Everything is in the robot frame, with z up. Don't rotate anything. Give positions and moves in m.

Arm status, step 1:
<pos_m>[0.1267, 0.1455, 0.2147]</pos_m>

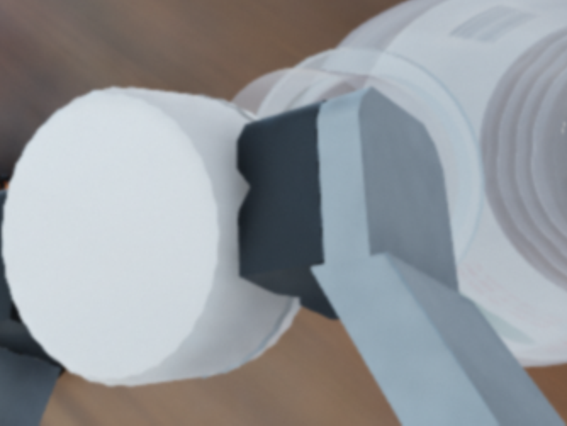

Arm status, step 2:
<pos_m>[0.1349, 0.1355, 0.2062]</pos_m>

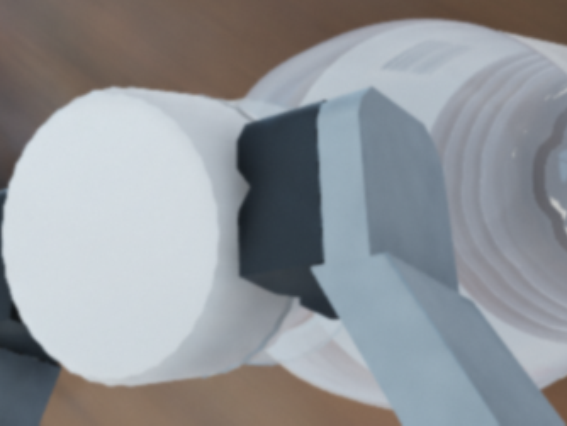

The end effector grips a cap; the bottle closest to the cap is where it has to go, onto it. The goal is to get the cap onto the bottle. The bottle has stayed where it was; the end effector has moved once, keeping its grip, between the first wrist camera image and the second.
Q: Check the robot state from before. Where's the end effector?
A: [0.1349, 0.1355, 0.2062]
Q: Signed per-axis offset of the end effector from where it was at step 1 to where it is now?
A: [0.0082, -0.0100, -0.0085]
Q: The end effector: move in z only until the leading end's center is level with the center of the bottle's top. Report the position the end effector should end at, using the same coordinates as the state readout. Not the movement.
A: [0.1349, 0.1355, 0.1919]
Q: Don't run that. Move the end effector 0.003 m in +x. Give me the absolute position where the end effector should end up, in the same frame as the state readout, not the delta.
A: [0.1379, 0.1355, 0.2062]
